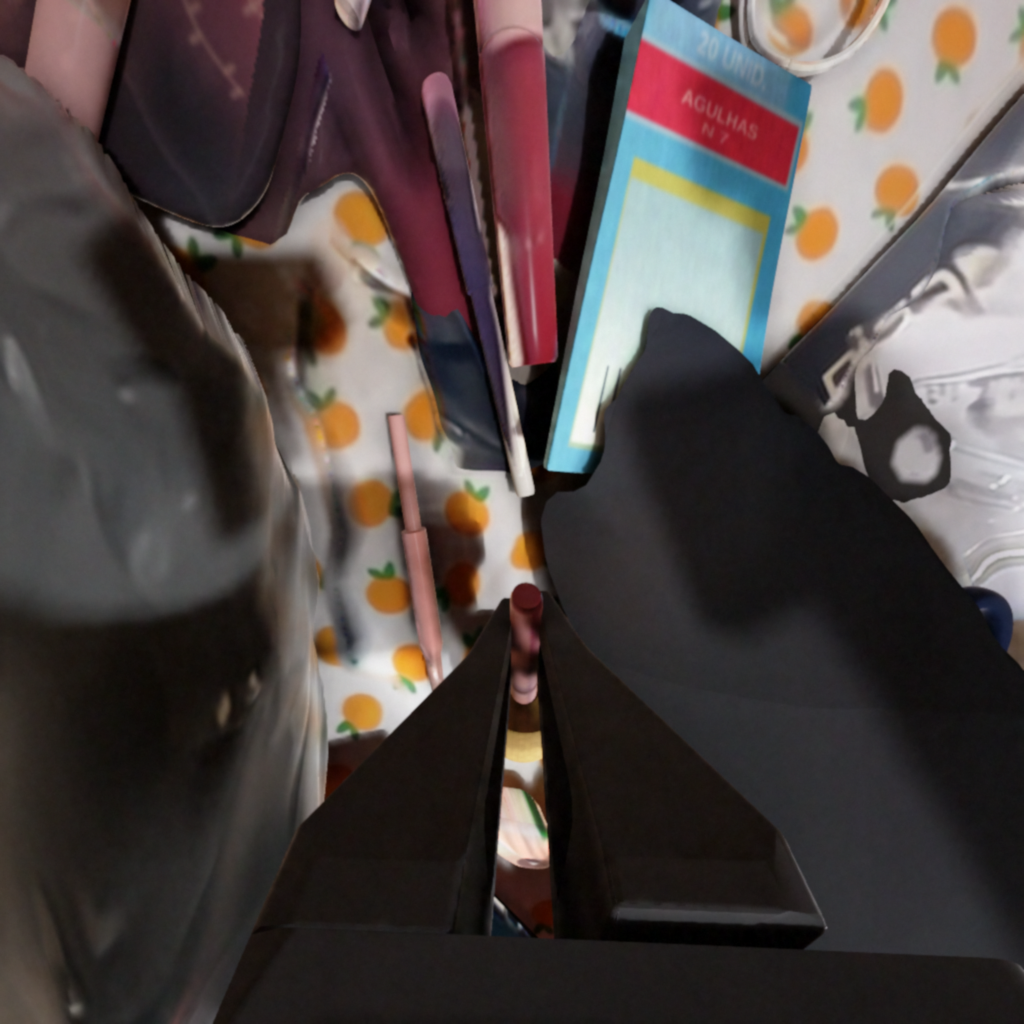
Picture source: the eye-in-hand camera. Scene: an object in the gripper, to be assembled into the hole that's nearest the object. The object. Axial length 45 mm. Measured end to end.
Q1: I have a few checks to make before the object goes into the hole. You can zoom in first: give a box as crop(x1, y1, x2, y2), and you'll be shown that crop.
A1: crop(430, 610, 580, 760)
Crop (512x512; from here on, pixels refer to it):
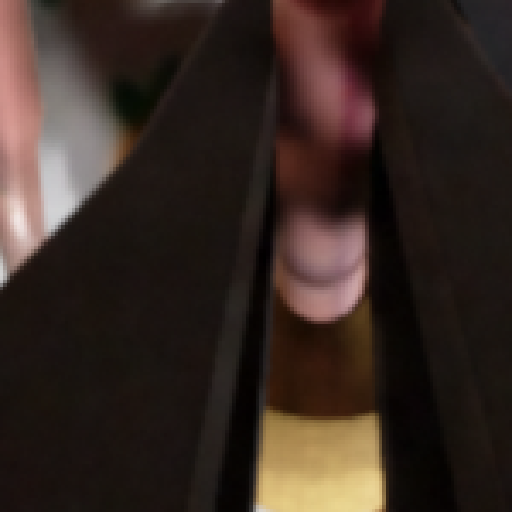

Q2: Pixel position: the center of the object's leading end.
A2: (318, 270)

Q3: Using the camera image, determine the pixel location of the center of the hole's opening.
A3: (322, 259)

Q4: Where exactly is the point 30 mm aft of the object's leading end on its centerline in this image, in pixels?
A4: (327, 77)

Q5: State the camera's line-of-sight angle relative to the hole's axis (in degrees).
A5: 29°

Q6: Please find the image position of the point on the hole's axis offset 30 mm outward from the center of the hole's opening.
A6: (335, 70)

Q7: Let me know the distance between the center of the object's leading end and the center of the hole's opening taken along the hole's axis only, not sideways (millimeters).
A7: 6.5 mm

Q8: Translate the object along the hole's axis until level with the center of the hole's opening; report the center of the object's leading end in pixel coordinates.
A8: (316, 306)

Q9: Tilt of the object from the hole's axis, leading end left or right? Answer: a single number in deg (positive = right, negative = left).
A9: 0

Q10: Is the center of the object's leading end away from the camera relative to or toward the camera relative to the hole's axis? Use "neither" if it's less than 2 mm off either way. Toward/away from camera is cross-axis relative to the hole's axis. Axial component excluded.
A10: Toward

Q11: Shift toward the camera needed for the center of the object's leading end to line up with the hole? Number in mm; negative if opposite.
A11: -4.7

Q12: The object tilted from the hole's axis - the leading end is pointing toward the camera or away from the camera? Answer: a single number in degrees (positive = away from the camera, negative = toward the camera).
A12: 1
